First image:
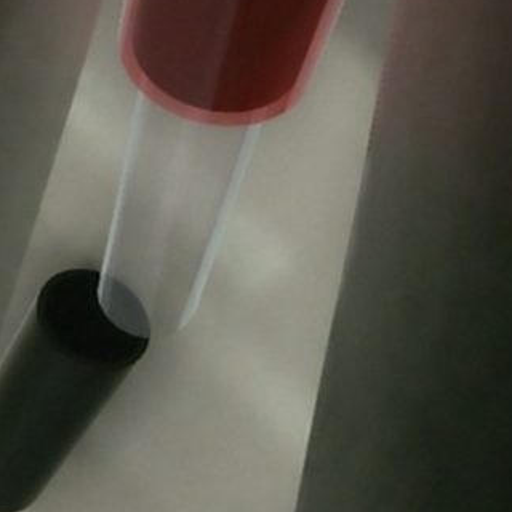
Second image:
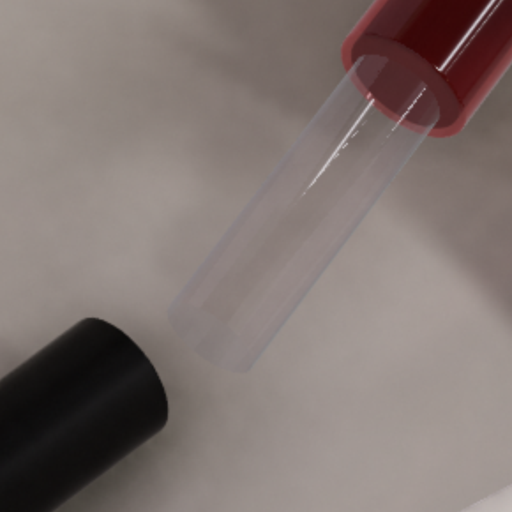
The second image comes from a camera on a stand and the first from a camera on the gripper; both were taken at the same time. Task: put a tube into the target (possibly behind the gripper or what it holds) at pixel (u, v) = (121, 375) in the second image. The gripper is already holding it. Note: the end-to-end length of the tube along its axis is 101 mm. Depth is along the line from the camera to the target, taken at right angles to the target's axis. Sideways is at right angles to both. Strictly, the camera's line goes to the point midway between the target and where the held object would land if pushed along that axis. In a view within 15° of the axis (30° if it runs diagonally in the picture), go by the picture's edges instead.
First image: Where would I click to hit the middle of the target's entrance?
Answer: [94, 317]

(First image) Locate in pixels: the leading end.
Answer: [147, 294]

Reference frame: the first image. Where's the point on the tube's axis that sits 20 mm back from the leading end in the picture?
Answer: [181, 176]

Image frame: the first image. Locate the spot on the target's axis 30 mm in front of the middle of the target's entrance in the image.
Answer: [214, 131]

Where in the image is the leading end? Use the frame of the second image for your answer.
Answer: [209, 338]

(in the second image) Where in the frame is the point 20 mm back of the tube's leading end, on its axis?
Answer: [321, 191]

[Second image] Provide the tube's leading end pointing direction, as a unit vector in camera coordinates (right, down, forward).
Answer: [-0.56, 0.75, -0.35]

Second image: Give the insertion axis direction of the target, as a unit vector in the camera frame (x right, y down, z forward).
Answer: [-0.70, 0.54, -0.46]

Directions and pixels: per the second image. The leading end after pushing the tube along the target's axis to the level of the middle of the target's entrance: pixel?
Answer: [145, 386]

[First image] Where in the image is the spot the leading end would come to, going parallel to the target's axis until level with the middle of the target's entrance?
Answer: [115, 341]

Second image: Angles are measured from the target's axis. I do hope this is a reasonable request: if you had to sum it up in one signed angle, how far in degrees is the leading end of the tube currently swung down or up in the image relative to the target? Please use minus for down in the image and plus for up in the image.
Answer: -15°

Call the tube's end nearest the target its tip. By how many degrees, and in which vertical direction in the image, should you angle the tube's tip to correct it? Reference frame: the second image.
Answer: 15° up

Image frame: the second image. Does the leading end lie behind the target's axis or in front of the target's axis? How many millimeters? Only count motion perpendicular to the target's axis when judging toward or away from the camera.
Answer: In front, 2.7 mm

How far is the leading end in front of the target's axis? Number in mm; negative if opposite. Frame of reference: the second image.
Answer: 2.7

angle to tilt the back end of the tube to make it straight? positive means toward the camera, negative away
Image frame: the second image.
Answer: -6°

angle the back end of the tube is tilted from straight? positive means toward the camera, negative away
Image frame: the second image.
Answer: +6°

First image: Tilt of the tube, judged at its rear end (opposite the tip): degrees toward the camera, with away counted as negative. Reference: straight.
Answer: 12°
